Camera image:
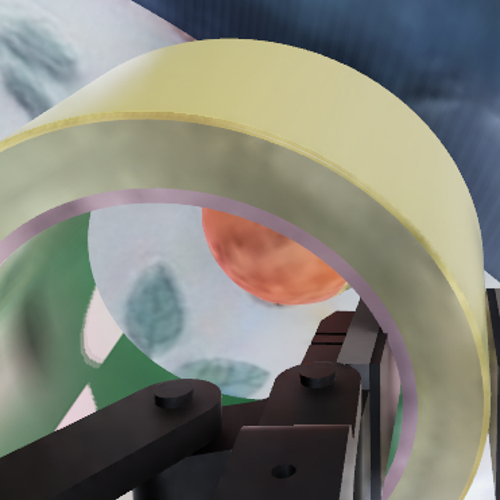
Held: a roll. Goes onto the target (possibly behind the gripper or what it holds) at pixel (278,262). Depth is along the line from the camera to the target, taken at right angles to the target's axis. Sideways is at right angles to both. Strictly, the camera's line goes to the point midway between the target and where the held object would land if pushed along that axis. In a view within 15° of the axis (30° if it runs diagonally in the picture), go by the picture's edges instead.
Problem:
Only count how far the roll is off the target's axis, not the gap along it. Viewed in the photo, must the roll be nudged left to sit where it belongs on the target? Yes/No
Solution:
No
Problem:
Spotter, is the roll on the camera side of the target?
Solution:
Yes
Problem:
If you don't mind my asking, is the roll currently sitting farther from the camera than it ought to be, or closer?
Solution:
closer
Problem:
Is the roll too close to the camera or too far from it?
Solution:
Too close
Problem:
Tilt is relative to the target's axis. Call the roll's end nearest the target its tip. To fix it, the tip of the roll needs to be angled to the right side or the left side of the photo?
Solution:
It needs to be angled to the left side.
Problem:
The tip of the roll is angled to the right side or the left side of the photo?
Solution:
It is angled to the right side.
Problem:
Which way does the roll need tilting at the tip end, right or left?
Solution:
Left
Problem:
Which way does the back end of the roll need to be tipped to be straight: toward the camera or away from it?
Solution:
The back end needs to be tipped away from the camera.
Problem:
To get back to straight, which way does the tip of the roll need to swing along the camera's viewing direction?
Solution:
Toward the camera
